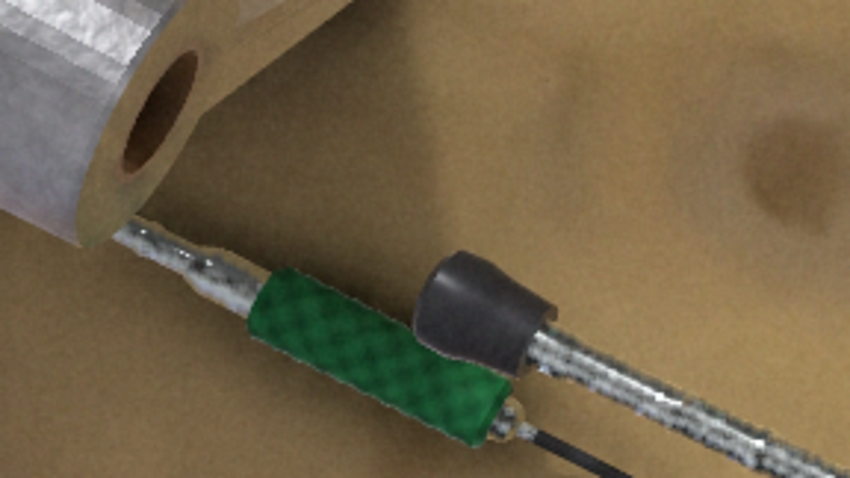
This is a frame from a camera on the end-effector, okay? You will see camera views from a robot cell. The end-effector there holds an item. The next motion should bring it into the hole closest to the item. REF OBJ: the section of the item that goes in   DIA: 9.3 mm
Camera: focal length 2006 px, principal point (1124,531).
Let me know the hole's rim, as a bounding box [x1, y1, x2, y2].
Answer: [122, 50, 197, 174]
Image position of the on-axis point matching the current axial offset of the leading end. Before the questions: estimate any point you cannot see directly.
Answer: (453,267)
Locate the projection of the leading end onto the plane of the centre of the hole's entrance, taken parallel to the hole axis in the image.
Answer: (133,135)
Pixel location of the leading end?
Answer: (434,292)
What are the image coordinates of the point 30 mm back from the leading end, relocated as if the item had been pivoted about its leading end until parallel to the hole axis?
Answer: (739,451)
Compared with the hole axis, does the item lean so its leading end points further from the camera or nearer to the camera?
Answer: further
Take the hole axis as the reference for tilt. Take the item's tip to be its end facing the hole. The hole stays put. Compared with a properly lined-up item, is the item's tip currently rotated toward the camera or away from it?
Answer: The tip is rotated 11° away from the camera.
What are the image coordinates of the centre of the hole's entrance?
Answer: (160,112)
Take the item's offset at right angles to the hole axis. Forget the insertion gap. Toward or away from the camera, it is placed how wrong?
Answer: Too much toward the camera
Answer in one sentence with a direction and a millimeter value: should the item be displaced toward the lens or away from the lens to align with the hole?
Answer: It should be displaced 4.1 mm away from the lens.
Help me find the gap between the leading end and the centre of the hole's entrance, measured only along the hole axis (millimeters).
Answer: 27.3 mm
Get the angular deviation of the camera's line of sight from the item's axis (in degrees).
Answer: 74 deg
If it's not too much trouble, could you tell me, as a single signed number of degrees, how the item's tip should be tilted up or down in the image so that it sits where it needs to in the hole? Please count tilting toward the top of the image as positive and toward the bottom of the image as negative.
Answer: +2°
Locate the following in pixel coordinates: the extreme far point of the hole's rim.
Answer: (176,121)
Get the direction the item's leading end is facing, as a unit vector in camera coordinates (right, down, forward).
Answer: [-0.90, -0.44, -0.06]
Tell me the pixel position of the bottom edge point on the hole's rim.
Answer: (125,174)
